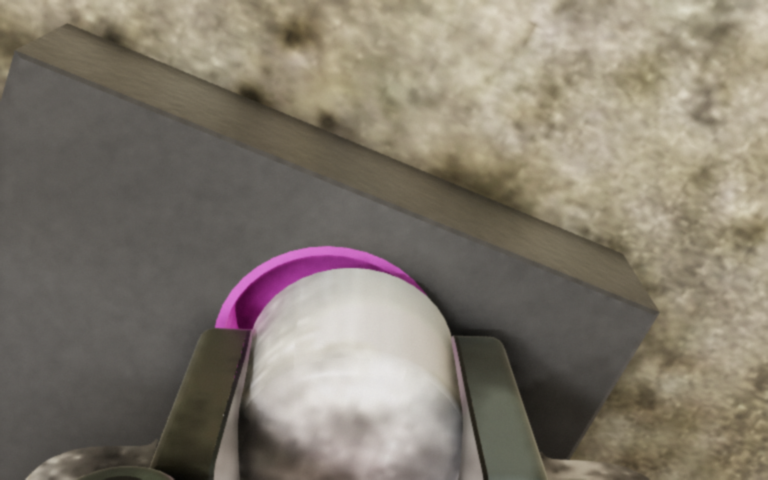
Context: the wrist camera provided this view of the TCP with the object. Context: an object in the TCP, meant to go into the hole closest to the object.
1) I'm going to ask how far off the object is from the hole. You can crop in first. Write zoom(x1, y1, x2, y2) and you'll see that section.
zoom(210, 10, 680, 480)
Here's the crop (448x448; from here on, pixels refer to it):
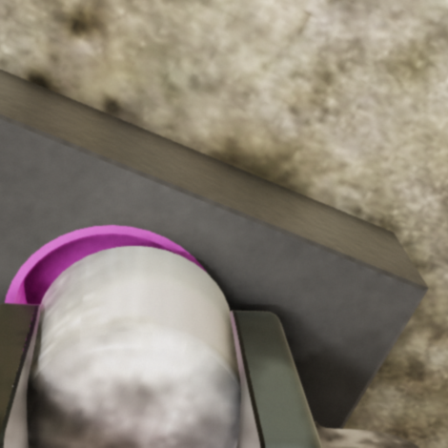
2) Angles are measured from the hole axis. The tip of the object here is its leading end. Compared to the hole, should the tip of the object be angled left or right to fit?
Right.
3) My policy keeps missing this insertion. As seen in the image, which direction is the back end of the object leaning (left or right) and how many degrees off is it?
Right, 2 degrees
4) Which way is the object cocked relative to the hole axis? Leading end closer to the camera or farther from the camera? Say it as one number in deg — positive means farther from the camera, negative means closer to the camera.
-3
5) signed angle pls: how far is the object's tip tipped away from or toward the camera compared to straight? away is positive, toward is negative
-3°
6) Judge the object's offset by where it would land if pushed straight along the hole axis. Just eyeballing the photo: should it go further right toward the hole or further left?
It should go further left.
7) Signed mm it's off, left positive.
-3.2 mm
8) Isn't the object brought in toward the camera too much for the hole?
Yes
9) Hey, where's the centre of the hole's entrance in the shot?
(113, 327)
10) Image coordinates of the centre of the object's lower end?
(134, 332)
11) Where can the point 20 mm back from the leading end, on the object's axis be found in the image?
(133, 421)
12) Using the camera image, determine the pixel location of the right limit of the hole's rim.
(214, 334)
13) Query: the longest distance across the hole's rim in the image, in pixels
204 px
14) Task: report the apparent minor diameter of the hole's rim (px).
177 px
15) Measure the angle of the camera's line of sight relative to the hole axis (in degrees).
30 deg
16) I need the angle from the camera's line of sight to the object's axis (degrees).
33 deg
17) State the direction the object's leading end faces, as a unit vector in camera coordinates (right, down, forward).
[-0.03, -0.44, 0.90]
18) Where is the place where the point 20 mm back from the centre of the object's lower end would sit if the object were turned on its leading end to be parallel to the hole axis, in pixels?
(130, 413)
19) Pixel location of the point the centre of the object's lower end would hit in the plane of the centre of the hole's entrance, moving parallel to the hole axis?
(135, 317)
